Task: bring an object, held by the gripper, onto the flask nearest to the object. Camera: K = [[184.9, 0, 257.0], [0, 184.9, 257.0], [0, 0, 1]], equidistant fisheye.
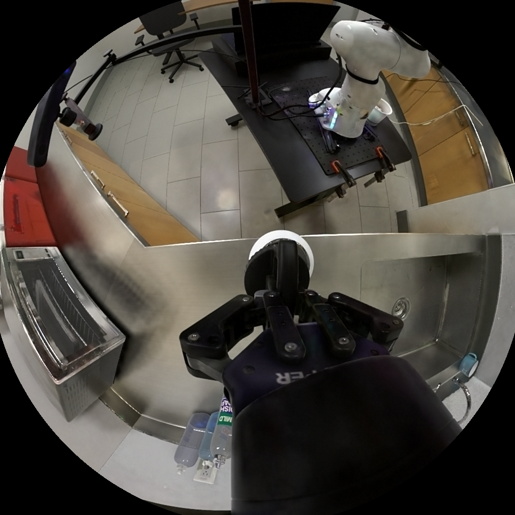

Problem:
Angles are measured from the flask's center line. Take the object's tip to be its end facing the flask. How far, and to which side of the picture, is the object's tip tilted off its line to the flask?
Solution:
7.4° to the left

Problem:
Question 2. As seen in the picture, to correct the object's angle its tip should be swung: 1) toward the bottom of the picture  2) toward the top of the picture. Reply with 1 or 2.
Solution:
1

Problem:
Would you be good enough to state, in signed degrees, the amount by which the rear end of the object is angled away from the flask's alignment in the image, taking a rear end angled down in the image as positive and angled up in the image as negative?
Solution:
+9.2°

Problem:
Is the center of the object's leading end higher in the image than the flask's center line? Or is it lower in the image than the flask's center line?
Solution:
lower

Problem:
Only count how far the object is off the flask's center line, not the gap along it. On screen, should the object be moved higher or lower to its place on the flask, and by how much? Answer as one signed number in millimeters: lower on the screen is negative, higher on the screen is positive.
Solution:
+10 mm
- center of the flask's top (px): (283, 265)
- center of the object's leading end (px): (275, 275)
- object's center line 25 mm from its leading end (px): (279, 282)
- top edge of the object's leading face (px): (276, 244)
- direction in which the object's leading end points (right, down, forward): [-0.07, -0.21, 0.98]
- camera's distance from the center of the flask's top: 21.6 cm
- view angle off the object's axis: 20.0°

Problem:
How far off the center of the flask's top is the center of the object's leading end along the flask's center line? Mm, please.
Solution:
Hard to tell from nearly end-on: roughly 0 to 17 mm. A side view would help.
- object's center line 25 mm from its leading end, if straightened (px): (275, 279)
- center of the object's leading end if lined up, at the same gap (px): (284, 266)
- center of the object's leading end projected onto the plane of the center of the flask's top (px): (274, 274)
